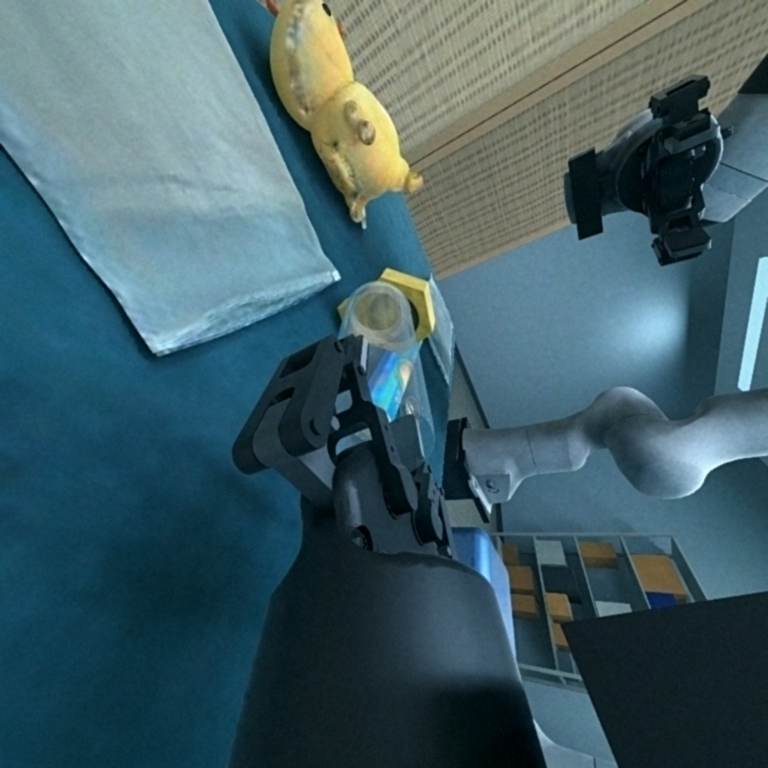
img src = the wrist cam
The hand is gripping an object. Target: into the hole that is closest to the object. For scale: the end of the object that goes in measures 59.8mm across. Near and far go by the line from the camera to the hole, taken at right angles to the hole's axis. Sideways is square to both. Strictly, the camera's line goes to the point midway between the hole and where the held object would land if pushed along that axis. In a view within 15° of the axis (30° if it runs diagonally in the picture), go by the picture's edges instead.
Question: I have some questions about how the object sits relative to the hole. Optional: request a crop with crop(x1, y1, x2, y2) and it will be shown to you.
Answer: crop(200, 160, 450, 410)
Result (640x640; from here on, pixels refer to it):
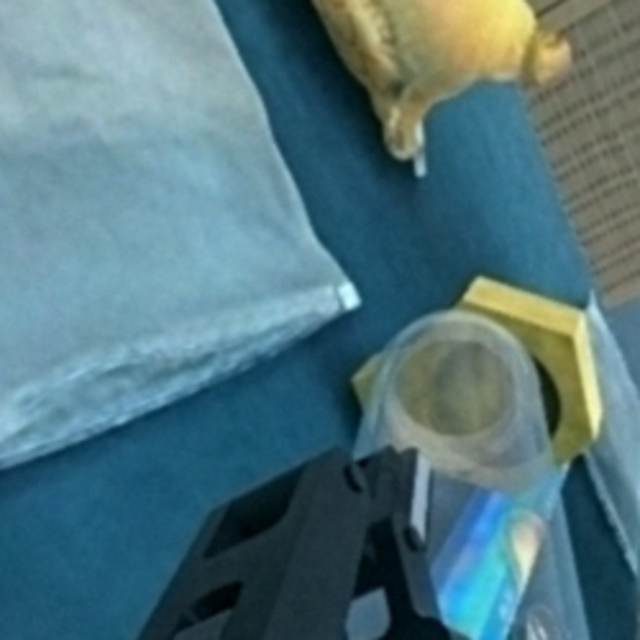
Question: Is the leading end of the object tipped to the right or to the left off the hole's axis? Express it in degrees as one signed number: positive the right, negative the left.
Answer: -12
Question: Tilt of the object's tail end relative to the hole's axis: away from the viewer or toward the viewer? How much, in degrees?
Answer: 7° toward
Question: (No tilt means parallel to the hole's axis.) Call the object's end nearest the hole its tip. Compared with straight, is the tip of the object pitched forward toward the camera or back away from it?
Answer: The tip is pitched back away from the camera.
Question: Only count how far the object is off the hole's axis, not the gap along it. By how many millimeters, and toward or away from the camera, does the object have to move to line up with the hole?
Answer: 6.8 mm away from the camera.
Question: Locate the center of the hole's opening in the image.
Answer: [491, 407]
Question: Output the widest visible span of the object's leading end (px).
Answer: 137
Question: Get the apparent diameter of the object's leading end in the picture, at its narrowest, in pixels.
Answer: 131
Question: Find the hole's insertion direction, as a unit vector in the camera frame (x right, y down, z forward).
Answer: [0.23, -0.60, 0.76]
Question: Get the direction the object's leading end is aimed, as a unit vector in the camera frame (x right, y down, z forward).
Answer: [-0.01, -0.61, 0.79]
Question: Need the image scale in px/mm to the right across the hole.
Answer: 2.3
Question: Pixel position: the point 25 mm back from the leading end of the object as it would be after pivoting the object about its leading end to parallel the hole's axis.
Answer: [440, 402]
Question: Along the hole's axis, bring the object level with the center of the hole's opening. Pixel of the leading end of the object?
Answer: [460, 371]
